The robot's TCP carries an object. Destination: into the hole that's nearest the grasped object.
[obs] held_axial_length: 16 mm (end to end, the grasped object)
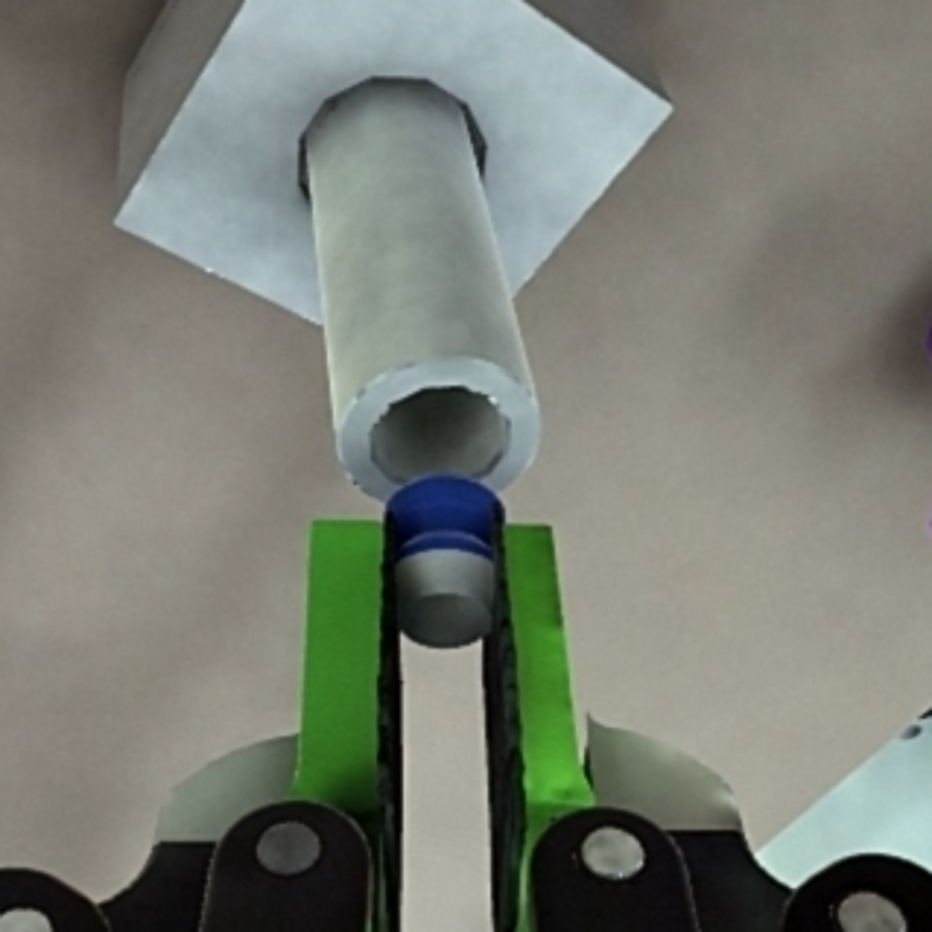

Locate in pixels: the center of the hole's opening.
(441, 440)
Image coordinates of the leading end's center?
(444, 501)
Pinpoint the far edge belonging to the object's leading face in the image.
(451, 536)
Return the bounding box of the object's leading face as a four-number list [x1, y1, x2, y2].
[390, 464, 498, 536]
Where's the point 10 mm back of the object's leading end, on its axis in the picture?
(444, 574)
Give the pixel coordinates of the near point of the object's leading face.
(437, 464)
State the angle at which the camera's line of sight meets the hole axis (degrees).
43
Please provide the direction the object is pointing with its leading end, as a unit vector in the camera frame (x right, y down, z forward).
[-0.02, -0.79, 0.62]
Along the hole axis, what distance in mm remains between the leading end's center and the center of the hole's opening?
4.0 mm
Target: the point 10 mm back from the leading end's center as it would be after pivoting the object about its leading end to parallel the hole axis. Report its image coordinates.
(456, 570)
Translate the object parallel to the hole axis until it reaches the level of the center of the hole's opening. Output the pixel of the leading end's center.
(440, 475)
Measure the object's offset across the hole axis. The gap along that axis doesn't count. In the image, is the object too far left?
Yes
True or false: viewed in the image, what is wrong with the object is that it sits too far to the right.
False
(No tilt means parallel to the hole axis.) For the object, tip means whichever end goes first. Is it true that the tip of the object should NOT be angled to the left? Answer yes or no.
no
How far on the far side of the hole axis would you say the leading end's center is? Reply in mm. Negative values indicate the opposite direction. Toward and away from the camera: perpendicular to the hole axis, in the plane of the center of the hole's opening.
+5.1
